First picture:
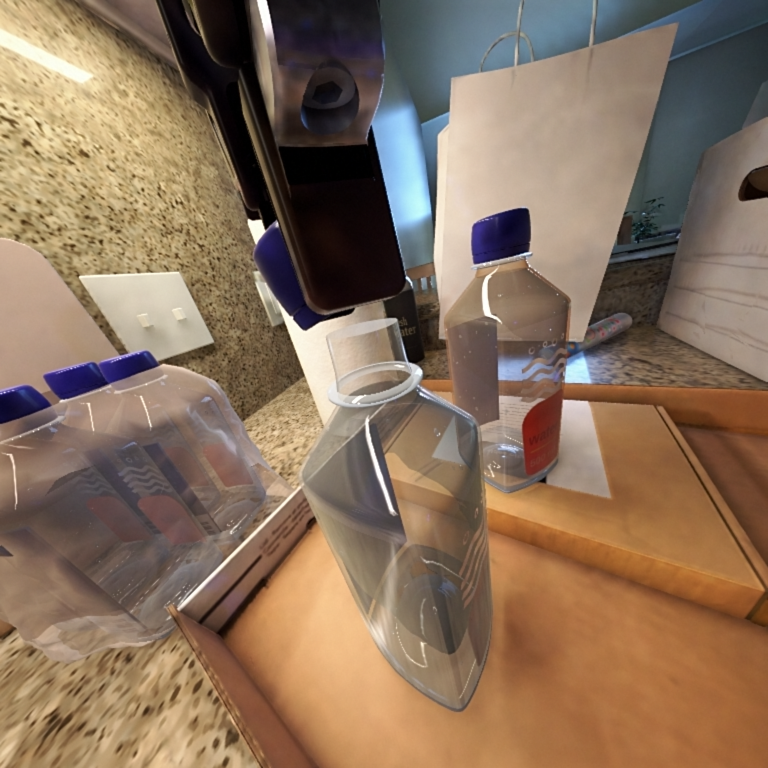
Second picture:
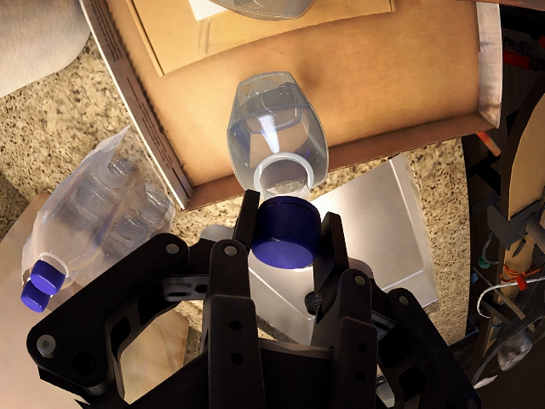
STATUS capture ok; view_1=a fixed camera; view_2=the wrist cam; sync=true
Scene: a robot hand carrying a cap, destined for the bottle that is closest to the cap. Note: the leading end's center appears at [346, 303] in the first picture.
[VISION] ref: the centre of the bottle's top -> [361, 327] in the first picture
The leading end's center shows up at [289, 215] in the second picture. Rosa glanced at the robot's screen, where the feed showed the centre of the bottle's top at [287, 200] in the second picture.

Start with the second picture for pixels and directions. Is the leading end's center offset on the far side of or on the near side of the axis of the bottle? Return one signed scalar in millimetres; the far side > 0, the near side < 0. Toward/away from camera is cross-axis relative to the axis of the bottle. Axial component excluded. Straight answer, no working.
3.1
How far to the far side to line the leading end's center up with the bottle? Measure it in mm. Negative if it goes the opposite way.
-3.1
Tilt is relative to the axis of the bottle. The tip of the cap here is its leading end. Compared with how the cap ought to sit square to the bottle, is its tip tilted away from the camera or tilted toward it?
Toward it
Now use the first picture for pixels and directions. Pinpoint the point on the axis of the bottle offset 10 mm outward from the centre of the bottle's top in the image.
[353, 294]
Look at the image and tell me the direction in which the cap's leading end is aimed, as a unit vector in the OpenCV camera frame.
[0.52, 0.78, 0.36]
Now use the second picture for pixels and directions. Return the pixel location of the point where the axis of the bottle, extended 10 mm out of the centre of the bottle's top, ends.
[289, 212]
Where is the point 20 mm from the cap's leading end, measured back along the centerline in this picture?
[283, 252]
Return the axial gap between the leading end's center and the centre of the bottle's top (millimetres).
7.9 mm
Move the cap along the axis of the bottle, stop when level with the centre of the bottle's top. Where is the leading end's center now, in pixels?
[287, 205]
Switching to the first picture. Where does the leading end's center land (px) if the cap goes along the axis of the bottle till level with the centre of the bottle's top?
[353, 330]
